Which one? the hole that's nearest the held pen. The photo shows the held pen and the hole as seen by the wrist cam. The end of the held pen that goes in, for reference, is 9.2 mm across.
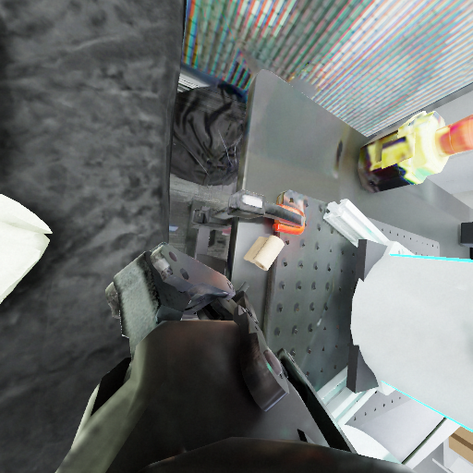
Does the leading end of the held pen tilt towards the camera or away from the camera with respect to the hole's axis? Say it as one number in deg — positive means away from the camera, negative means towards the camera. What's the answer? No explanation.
+9

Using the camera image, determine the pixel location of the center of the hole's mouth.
(259, 265)

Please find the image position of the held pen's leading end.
(246, 283)

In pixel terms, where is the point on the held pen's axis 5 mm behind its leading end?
(243, 287)

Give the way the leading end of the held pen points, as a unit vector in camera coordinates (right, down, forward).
[0.60, -0.66, 0.45]

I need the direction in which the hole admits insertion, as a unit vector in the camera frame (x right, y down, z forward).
[0.60, -0.74, 0.30]

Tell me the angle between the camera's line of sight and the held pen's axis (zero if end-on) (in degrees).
73 degrees

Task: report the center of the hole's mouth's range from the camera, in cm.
17.3 cm

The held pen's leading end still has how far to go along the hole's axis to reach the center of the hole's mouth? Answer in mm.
22.1 mm

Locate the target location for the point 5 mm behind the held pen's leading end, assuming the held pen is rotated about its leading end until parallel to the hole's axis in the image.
(243, 287)

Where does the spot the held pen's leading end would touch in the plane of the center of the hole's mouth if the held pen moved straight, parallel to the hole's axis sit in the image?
(259, 265)
